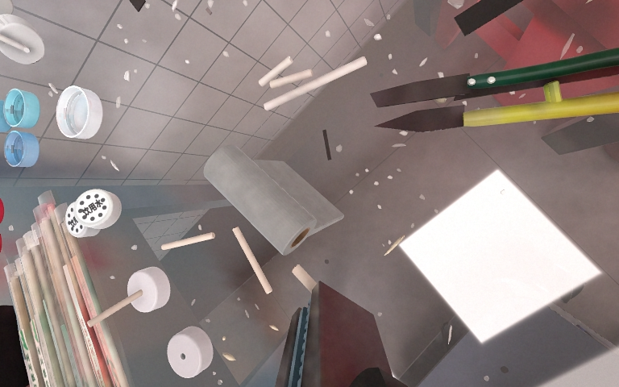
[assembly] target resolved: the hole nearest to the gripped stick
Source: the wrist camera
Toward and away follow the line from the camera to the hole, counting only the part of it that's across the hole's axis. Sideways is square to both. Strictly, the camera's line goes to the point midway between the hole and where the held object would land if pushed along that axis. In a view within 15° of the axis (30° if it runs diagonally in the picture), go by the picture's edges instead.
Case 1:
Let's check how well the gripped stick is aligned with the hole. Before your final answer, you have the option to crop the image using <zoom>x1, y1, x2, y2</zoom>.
<zoom>220, 210, 320, 310</zoom>
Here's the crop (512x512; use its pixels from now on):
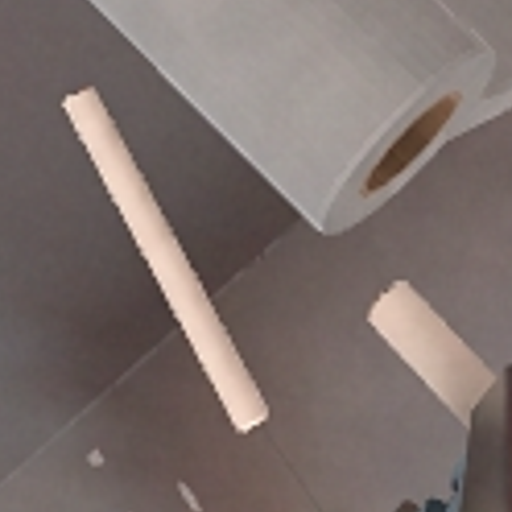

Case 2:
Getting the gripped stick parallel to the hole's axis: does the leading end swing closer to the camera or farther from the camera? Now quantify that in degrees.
Closer, 8 deg

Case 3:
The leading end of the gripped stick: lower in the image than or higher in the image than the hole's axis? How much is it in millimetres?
Lower, 10.0 mm

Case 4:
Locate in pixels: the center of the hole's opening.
(411, 143)

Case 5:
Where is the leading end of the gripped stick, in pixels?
(384, 297)

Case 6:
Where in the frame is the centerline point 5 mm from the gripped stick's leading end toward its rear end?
(427, 343)

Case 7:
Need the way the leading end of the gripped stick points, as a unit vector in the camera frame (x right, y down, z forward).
[-0.68, -0.61, 0.42]

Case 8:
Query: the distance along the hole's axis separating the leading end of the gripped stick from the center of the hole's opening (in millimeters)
6.5 mm

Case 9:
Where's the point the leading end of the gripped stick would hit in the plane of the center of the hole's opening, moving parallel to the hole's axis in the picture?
(326, 239)
